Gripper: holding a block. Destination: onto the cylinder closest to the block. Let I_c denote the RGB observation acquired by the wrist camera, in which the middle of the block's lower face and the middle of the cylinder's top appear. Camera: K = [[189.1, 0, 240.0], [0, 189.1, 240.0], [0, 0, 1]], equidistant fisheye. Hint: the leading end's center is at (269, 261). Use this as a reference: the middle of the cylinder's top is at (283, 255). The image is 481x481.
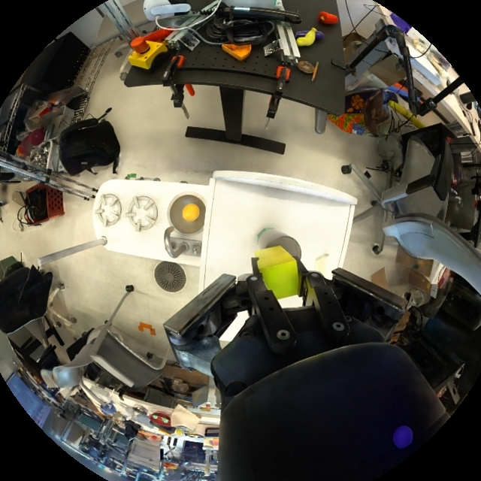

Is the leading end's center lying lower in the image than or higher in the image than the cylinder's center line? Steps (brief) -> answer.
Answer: Leading end at (269, 261), cylinder at (283, 255)
Gap along the axis ≈ 3.5 mm
Pushed straight on, it lands at (269, 260)
Its miss has a component of 4.2 px down in the image
Scale that way ≈ 0.87 px/mm
Offset = 4.2 / 0.87 = 4.8 mm
Answer: lower

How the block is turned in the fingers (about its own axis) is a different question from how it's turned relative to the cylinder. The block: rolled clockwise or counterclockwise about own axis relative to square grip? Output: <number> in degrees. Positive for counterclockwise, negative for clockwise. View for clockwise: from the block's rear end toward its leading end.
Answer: 11
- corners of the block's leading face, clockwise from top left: (253, 251), (280, 245), (284, 271), (258, 276)
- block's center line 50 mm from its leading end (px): (278, 277)
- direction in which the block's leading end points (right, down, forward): [0.00, -0.16, 0.99]
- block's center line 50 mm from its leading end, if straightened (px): (279, 279)
